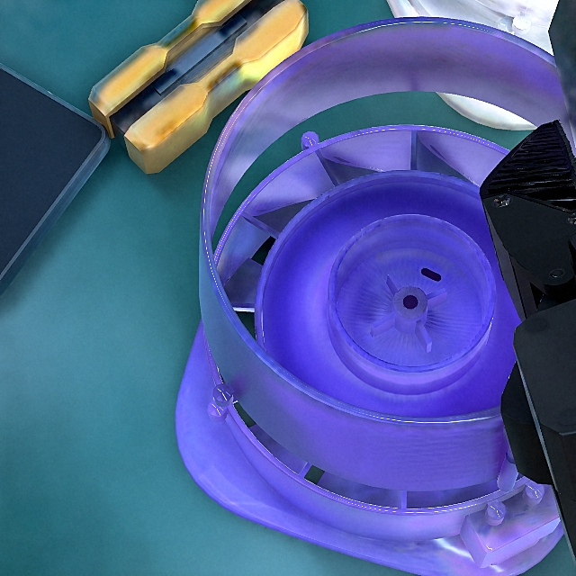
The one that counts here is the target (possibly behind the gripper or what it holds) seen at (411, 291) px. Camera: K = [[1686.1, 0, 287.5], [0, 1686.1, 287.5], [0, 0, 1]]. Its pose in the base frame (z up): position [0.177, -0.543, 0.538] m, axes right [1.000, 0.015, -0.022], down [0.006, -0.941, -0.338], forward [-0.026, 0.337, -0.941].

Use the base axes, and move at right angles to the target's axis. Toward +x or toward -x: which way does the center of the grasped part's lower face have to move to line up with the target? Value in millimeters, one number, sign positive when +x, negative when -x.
-0.8

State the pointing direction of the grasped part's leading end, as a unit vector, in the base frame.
[0.01, -0.03, -1.00]

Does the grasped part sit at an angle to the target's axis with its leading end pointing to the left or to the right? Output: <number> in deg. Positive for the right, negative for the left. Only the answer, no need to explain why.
0.8

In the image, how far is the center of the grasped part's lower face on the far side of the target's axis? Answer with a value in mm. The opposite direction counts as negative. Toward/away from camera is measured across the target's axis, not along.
0.3

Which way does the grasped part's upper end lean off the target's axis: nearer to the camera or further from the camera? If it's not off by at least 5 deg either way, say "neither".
neither

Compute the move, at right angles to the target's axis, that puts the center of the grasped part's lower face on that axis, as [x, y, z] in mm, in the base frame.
[-0.8, -0.2, 0.0]

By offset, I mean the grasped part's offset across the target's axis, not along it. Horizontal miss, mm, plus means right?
0.8 mm

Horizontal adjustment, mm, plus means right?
-0.8 mm
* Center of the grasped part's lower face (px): [416, 279]
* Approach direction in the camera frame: [0.02, 0.34, 0.94]
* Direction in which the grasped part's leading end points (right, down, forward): [0.03, 0.36, 0.93]
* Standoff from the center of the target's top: 10.2 mm
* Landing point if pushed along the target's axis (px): [414, 290]
